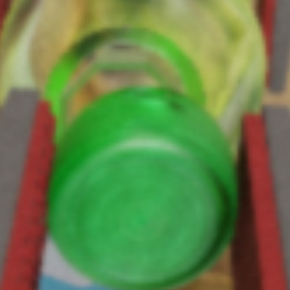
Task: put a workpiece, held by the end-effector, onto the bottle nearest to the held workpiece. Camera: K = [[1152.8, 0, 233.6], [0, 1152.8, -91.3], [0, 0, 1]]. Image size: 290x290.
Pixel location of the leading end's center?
(144, 160)
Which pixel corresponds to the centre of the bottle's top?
(121, 121)
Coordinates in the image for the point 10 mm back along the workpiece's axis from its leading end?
(143, 194)
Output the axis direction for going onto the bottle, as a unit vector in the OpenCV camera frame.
[-0.05, -0.03, 1.00]
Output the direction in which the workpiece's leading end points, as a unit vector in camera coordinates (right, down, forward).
[-0.06, -0.34, 0.94]
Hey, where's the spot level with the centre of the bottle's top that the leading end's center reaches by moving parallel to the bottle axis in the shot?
(147, 125)
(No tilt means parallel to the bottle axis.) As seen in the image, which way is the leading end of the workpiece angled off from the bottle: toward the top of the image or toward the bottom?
top
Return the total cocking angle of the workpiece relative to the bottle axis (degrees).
17.9
